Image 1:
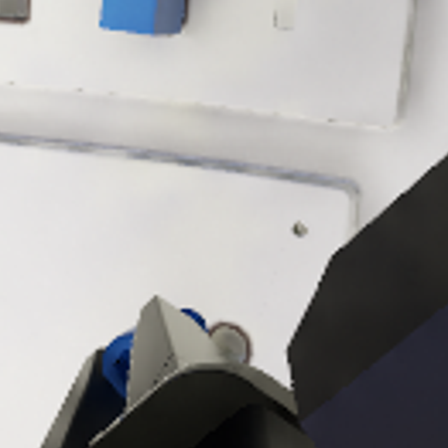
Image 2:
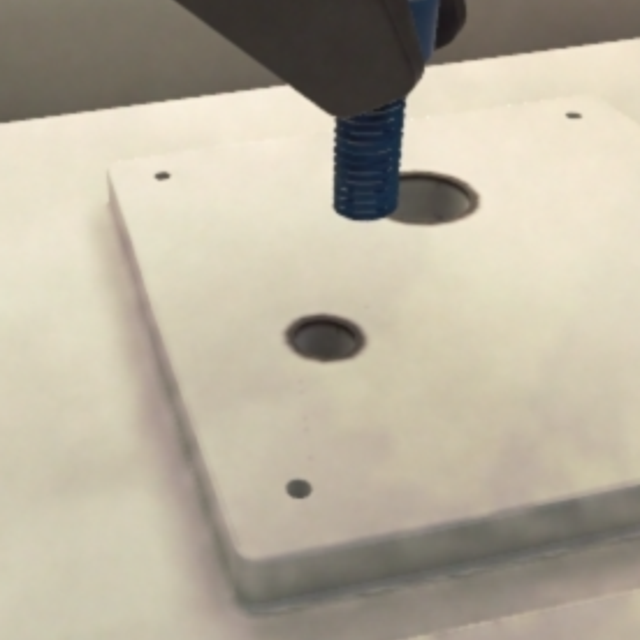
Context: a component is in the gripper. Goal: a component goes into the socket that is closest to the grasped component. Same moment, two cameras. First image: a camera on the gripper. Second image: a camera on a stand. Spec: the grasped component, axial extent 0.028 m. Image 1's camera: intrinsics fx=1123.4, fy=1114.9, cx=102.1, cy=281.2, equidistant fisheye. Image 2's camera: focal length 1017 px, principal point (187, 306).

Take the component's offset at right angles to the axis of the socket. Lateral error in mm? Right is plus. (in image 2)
4.7 mm

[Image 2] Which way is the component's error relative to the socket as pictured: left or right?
Right

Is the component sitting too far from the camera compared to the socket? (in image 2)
No
